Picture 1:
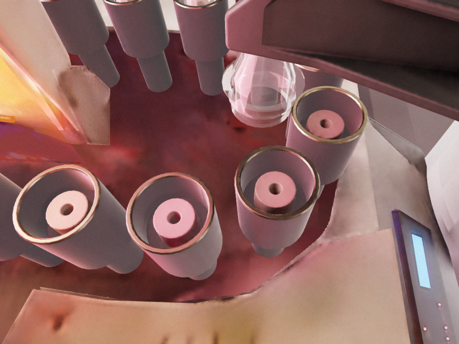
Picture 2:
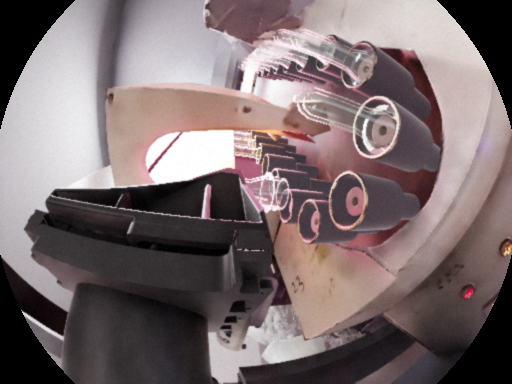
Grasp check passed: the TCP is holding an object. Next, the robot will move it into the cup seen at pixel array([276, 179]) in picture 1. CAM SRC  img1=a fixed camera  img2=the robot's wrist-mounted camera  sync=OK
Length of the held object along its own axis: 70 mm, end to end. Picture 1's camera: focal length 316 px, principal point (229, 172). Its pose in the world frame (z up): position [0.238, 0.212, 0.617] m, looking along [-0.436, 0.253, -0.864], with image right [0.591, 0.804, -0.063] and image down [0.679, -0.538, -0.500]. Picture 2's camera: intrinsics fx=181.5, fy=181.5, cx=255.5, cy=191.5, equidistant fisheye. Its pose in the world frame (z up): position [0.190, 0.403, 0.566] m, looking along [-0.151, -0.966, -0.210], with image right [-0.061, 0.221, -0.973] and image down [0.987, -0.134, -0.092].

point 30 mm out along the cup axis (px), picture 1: (282, 141)
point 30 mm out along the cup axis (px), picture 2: (275, 220)
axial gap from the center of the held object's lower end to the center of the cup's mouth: 27.6 mm

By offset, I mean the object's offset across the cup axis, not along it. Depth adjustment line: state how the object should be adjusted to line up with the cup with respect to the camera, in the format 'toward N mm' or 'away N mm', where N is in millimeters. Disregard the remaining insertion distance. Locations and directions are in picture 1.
toward 19.9 mm

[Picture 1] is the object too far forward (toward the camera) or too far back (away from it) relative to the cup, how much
too far back, 19.9 mm
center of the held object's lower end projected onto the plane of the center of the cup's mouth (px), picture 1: (259, 142)

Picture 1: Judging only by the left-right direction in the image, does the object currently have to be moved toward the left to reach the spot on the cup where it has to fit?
No

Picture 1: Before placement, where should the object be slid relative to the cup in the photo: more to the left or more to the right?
It should be slid more to the right.
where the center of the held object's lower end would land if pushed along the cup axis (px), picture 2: (312, 197)

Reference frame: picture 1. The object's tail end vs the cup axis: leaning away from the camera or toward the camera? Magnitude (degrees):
away, 2°

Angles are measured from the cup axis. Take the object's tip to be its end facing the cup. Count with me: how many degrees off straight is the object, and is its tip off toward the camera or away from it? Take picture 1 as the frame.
2 degrees, toward the camera.
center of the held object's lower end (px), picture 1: (261, 104)
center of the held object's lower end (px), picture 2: (282, 194)
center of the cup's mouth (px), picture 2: (307, 221)
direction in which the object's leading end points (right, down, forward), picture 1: [0.03, 0.53, 0.85]

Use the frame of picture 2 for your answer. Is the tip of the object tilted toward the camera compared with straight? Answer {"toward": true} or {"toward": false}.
{"toward": false}

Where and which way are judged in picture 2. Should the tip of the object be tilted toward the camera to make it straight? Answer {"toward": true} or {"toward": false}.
{"toward": true}
